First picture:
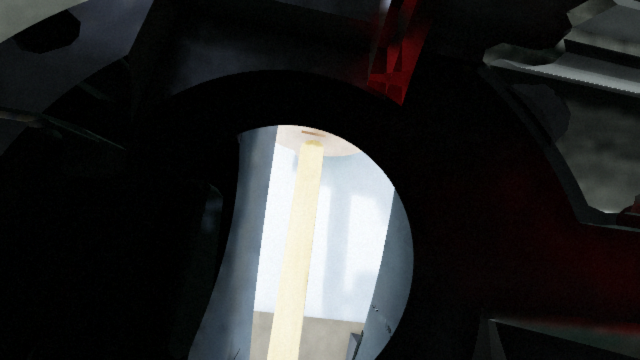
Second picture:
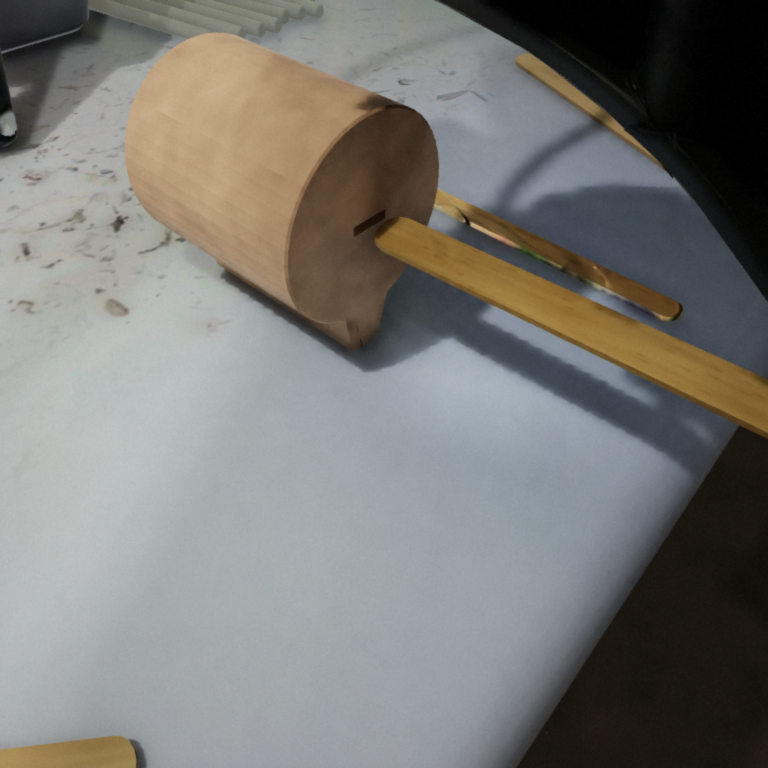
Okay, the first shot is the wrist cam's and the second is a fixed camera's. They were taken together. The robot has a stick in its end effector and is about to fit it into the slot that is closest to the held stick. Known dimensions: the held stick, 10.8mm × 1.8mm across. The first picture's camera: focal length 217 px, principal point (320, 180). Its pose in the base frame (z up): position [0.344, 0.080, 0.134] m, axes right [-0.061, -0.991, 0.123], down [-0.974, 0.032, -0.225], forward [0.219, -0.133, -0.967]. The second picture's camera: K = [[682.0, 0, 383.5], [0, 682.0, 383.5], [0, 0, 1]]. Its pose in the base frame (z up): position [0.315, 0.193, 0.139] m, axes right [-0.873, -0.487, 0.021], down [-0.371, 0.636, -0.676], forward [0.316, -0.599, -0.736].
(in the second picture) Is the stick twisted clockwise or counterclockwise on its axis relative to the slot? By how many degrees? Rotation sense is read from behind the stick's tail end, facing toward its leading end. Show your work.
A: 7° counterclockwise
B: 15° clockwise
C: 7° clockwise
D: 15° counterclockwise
Across its leading end, its midline runs from (370, 237) to (390, 217)
Matched to the slot, that would run from (370, 234) to (390, 221)
So it's rolled about 15° counterclockwise
=> D
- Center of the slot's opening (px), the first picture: (313, 134)
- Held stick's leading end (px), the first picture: (313, 140)
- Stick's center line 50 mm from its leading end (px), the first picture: (297, 253)
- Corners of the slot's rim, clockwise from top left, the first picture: (301, 130), (326, 135), (325, 137), (301, 132)
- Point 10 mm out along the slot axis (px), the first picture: (310, 153)
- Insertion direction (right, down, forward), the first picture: [0.15, -0.96, 0.24]
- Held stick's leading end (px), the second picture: (380, 227)
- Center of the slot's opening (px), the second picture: (369, 222)
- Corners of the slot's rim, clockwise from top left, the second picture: (353, 227), (385, 208), (385, 218), (353, 237)
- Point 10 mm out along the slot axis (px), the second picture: (400, 239)
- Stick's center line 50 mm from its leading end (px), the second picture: (559, 311)
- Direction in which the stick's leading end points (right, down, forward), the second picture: [-0.77, -0.46, 0.45]
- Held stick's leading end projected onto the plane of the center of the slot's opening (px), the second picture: (370, 222)
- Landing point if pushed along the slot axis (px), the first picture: (314, 134)
